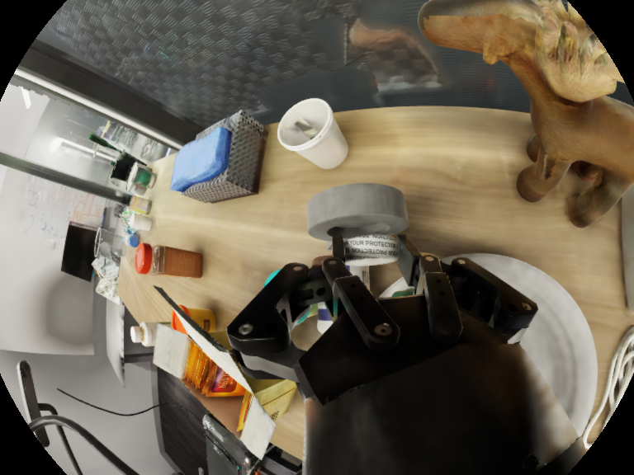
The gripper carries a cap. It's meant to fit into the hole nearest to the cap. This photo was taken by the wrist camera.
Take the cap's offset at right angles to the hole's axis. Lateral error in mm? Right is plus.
7 mm

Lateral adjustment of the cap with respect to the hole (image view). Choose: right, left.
Left

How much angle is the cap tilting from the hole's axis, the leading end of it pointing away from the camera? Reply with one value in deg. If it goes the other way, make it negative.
1

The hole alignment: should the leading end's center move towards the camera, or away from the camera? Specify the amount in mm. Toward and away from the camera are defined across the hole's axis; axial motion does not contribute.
Can't tell exactly from this view: somewhere between 6 mm towards and 6 mm away. A closer look or another angle would help.
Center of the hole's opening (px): (358, 231)
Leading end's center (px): (369, 241)
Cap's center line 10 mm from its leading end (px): (370, 254)
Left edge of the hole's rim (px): (327, 233)
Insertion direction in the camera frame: [-0.04, -0.97, 0.23]
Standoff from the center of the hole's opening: 8 mm
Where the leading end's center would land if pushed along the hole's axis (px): (368, 230)
